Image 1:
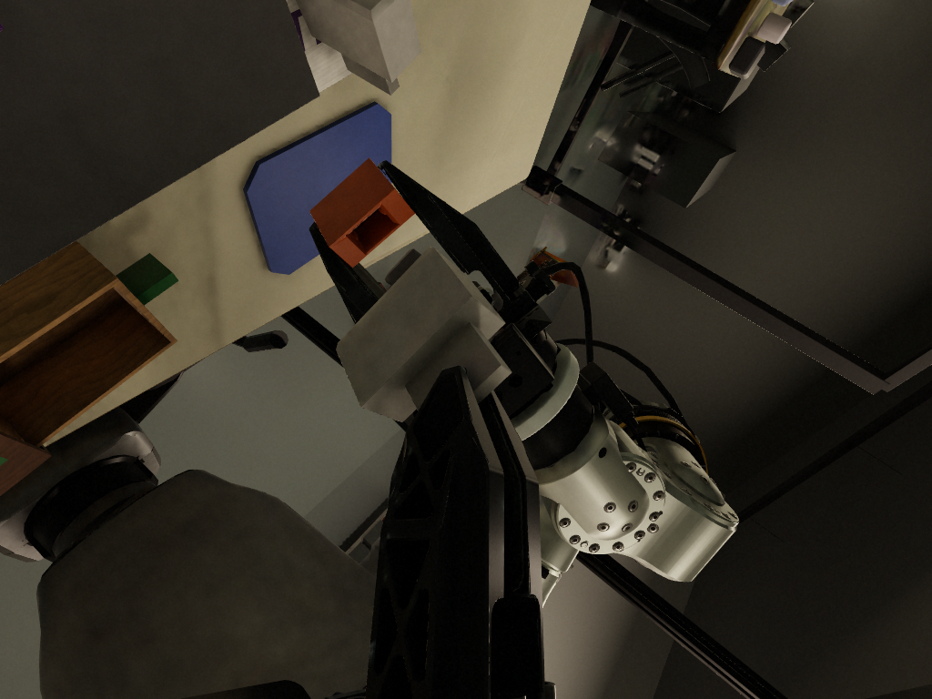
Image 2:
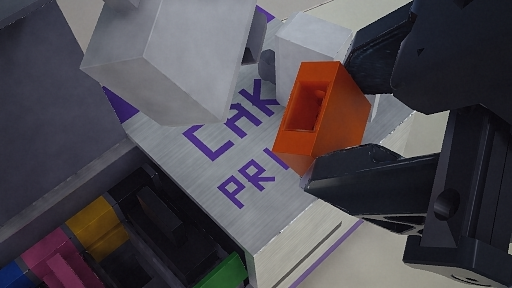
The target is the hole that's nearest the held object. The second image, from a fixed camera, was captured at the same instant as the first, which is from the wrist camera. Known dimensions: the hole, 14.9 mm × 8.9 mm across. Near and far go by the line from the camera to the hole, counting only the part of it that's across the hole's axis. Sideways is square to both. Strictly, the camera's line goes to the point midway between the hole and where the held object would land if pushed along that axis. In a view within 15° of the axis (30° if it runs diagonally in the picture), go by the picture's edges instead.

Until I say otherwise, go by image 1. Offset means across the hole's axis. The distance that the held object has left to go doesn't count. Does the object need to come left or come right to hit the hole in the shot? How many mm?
Left, 2.0 mm

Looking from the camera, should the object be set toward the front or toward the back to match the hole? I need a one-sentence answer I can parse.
It should be set toward the back.

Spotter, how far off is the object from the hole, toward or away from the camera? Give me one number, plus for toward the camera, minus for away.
+1.6 mm

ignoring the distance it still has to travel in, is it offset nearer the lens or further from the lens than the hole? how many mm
nearer the lens, 1.6 mm

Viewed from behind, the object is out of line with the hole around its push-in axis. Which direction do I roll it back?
Clockwise
